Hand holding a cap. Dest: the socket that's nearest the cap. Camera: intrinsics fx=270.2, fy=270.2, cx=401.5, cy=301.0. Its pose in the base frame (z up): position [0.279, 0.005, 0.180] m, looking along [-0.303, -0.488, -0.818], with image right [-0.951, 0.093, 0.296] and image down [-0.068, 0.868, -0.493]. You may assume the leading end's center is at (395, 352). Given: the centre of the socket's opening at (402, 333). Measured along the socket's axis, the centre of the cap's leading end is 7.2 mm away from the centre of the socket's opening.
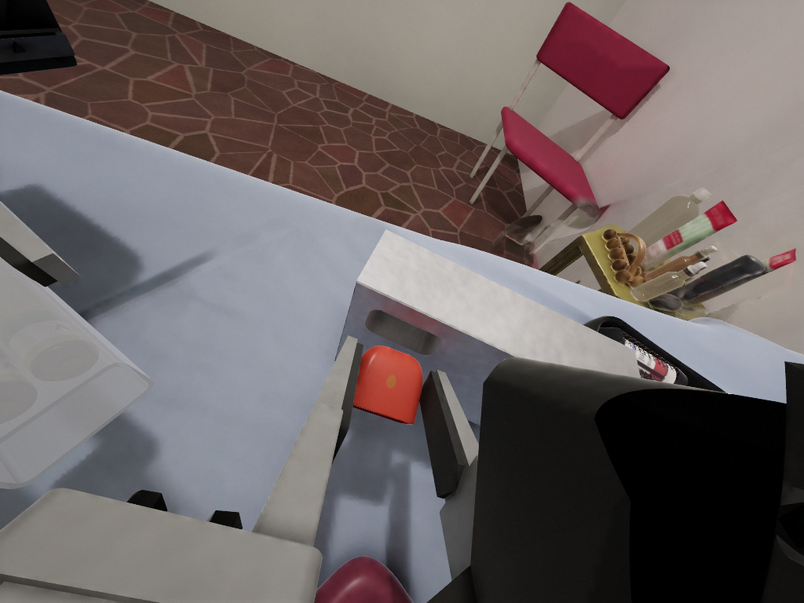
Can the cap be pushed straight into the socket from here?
Not yet. Swing the cap's back end 4° to the left and 9° toward the viewer, pivoting on its leading end. Roll it 2° anticlockwise, as seen from its back end. Move the cap 4.4 mm toward the viewer. Then guide it straight in.
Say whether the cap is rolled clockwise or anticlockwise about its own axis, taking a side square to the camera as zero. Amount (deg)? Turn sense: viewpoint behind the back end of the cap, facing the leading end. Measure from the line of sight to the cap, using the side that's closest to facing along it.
12° clockwise
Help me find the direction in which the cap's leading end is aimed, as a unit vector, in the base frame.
[-0.33, -0.93, 0.14]
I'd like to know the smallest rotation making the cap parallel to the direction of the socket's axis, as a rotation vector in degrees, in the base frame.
[7, -3, -5]
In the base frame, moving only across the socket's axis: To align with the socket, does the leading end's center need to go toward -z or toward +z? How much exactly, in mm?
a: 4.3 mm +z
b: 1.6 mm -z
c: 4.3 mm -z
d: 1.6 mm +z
a
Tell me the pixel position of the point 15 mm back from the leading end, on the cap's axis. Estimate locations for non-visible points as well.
(385, 387)
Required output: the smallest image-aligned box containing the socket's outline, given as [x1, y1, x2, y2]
[362, 305, 447, 357]
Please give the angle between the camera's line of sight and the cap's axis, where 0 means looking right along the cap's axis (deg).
74
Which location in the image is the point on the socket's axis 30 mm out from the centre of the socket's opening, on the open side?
(376, 401)
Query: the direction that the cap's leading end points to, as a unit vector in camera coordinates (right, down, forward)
[0.27, -0.85, 0.44]
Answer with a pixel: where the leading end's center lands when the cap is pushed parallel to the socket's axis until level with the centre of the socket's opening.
(400, 338)
